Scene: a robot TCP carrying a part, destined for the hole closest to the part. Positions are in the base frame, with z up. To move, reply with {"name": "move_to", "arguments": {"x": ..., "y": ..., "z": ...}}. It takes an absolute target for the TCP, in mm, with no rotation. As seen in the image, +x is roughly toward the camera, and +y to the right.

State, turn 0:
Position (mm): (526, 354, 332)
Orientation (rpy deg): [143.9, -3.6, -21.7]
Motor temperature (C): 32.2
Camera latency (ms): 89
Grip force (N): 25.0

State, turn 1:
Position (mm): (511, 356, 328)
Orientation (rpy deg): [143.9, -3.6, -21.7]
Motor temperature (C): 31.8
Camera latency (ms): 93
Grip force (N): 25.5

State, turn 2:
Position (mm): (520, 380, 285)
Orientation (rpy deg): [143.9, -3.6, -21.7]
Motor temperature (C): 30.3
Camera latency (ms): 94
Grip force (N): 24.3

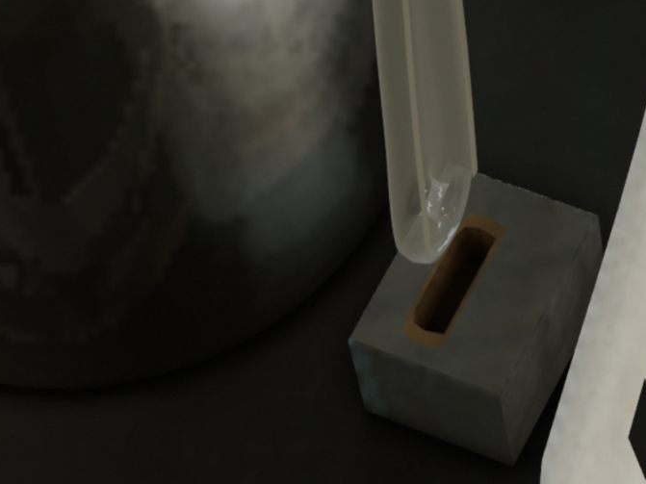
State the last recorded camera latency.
94 ms
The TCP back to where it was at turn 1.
{"name": "move_to", "arguments": {"x": 511, "y": 356, "z": 328}}
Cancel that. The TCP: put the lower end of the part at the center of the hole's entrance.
{"name": "move_to", "arguments": {"x": 507, "y": 379, "z": 249}}
